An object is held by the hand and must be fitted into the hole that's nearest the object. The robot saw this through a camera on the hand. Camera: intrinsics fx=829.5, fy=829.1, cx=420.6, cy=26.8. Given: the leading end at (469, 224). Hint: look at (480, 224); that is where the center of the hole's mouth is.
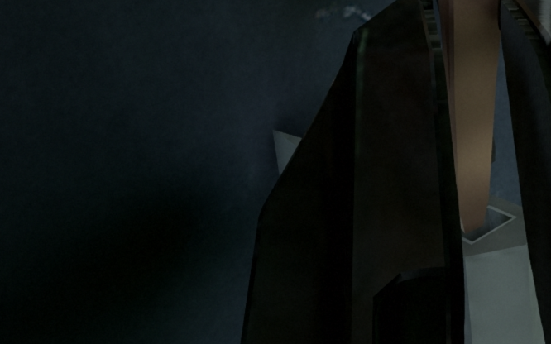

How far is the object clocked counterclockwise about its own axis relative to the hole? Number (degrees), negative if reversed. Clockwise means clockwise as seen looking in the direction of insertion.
-15

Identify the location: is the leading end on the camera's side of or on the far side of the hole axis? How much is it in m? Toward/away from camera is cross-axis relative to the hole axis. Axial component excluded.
0.0022 m to the camera's side

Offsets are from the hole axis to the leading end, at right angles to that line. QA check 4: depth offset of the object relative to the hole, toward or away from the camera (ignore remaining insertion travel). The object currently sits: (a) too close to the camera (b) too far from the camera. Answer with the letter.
a

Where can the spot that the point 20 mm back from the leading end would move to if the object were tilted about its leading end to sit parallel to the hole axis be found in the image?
(460, 106)

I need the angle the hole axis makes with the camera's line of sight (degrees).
60

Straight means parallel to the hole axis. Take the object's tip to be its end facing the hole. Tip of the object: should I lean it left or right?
Right.

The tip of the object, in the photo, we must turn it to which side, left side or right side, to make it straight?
right

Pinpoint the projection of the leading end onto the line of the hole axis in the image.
(480, 216)

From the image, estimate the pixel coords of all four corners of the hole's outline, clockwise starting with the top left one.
(448, 230), (488, 207), (512, 218), (472, 241)

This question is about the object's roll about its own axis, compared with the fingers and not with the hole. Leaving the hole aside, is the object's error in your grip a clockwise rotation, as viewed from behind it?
No

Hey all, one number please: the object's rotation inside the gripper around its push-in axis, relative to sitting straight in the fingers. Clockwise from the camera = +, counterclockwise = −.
-27°

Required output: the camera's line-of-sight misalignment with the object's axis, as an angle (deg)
43

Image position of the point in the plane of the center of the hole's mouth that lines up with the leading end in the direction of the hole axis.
(470, 232)

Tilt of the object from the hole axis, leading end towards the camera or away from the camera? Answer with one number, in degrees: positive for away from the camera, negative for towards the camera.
17

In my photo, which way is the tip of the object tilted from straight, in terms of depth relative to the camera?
Away from the camera

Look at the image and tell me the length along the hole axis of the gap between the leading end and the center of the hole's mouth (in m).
0.0013

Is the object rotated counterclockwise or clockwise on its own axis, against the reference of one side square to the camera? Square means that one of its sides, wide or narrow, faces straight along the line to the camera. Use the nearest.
Counterclockwise

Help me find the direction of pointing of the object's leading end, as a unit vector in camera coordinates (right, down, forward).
[0.03, 0.83, 0.56]
